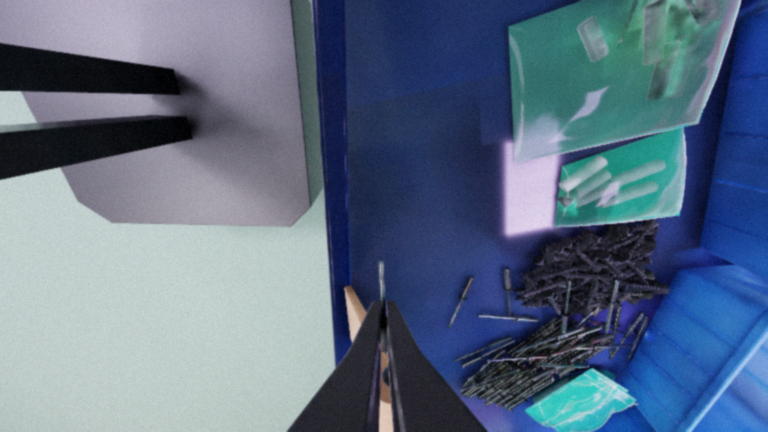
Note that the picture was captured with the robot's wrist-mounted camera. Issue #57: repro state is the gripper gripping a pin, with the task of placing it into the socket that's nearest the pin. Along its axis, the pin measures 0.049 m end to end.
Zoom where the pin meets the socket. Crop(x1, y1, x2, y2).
crop(340, 280, 470, 410)
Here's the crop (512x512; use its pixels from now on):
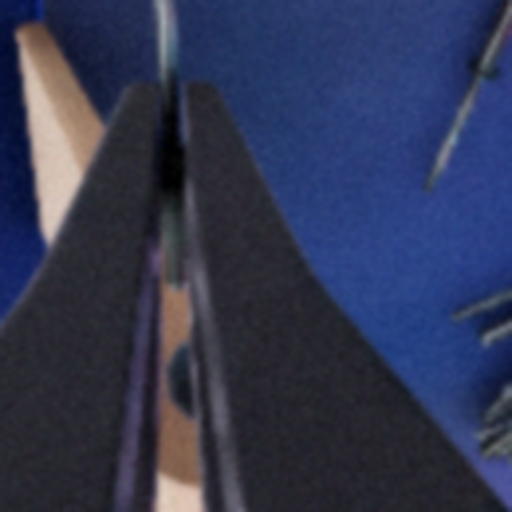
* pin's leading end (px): (179, 283)
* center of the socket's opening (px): (210, 377)
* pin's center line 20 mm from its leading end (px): (172, 153)
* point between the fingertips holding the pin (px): (171, 125)
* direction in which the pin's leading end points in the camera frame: [0.04, 0.91, 0.42]
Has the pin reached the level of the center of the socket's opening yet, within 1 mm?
no
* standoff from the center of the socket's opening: 11.1 mm
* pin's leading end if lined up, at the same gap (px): (208, 313)
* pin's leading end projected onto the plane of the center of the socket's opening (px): (181, 346)
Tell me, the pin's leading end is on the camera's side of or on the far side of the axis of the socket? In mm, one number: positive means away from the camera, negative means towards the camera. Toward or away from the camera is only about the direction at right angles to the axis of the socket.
+3.7
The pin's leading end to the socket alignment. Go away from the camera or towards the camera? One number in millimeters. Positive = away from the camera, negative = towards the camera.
-3.7
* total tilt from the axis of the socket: 0.6°
